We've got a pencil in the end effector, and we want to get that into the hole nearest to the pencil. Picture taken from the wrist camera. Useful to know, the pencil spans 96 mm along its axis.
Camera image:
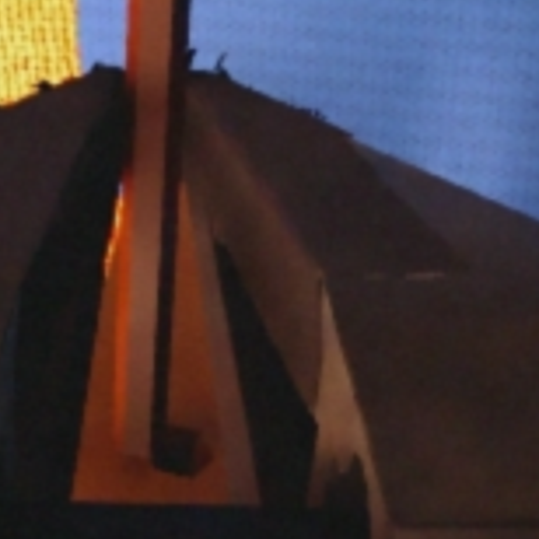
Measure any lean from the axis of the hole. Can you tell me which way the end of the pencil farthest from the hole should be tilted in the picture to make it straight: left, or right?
Right
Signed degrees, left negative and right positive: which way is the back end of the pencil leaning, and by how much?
-8.6°
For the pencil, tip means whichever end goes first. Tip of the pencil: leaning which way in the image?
Right
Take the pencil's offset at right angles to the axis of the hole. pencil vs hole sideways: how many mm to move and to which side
5.3 mm, right
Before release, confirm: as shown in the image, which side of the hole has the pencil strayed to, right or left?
Left
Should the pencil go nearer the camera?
No
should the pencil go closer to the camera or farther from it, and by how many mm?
farther from the camera, 2.8 mm
